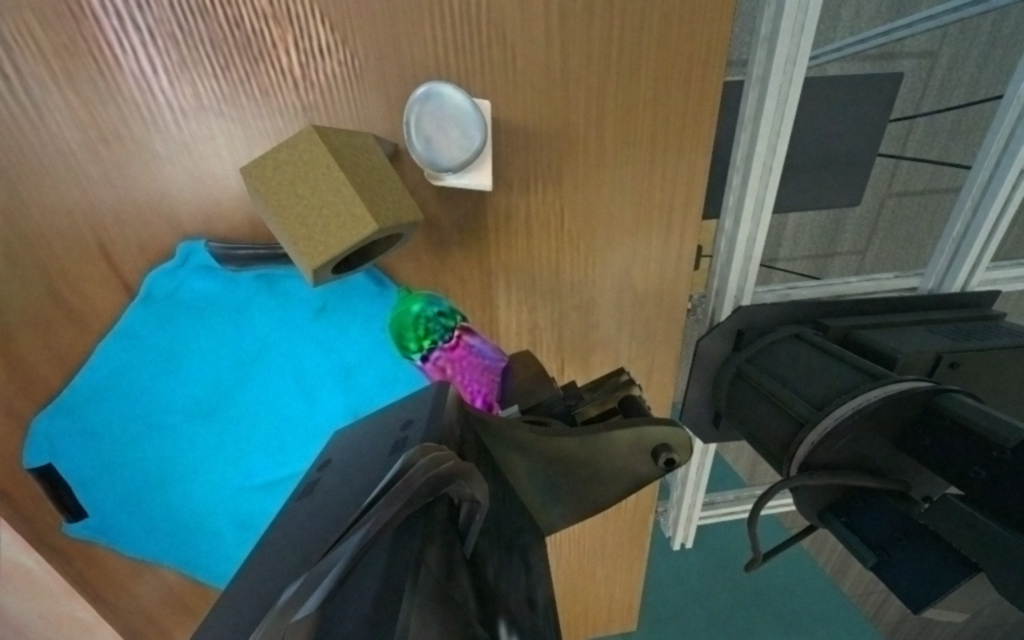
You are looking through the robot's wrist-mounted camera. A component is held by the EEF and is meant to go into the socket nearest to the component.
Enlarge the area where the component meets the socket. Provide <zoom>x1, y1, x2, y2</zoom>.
<zoom>250, 190, 530, 470</zoom>
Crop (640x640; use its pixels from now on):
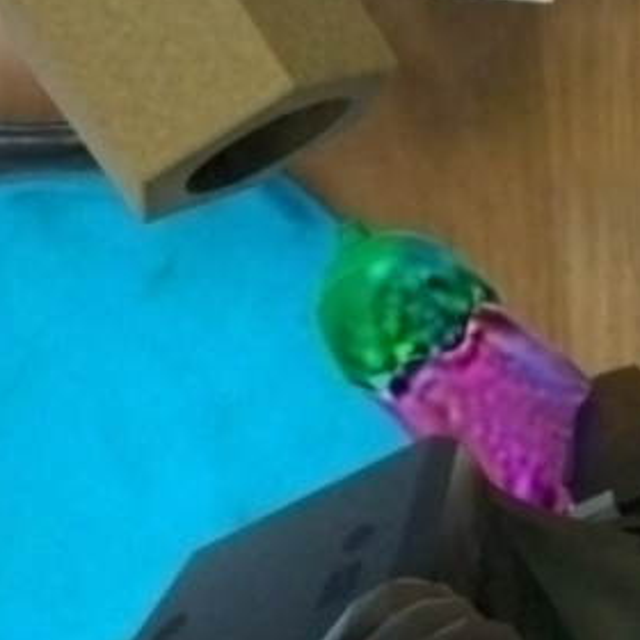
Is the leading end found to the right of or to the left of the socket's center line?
Right
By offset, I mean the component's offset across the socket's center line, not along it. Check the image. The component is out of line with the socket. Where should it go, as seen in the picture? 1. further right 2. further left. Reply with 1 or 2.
2
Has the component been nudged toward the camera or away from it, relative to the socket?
Toward it
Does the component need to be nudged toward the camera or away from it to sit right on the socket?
Away from it
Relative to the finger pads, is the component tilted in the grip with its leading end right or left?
Left
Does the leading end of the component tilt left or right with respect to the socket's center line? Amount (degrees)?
0°
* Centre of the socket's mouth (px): (272, 145)
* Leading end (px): (344, 223)
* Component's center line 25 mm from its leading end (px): (431, 352)
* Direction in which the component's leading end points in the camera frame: [-0.52, -0.84, -0.16]
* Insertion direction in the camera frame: [-0.52, -0.84, -0.16]
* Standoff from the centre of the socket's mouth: 16.9 mm
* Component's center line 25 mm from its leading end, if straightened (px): (431, 353)
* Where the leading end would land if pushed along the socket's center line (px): (282, 131)
